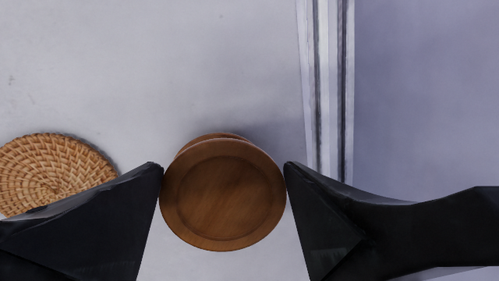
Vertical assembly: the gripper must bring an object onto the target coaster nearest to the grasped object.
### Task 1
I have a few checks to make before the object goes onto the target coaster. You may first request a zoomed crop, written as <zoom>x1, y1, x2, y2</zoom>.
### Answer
<zoom>130, 51, 360, 281</zoom>
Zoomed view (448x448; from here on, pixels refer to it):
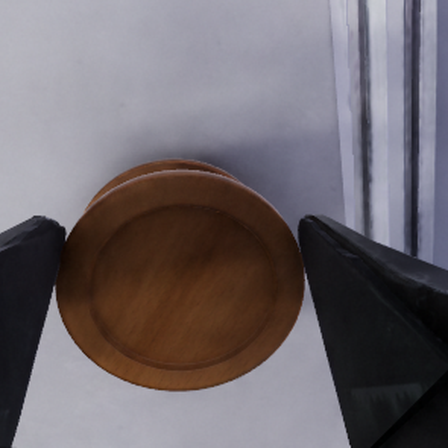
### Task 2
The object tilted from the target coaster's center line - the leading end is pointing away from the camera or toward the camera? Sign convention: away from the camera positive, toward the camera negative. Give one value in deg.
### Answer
-2.1
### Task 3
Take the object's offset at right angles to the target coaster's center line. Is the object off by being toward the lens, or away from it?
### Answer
Toward the lens, 6.6 mm.
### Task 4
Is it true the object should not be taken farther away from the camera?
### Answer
No
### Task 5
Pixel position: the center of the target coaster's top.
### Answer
[175, 258]
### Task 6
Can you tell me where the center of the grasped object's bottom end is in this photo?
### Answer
[184, 282]
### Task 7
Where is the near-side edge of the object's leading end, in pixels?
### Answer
[190, 168]
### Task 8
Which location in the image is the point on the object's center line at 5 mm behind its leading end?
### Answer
[184, 289]
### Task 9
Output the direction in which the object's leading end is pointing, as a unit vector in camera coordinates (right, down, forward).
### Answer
[-0.10, -0.31, 0.95]
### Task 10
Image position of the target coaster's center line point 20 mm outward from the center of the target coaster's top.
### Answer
[173, 281]
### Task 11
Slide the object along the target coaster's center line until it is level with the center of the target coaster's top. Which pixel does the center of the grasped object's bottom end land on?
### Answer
[185, 245]
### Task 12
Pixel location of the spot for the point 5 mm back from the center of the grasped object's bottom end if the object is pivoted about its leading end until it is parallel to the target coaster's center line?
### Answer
[184, 289]
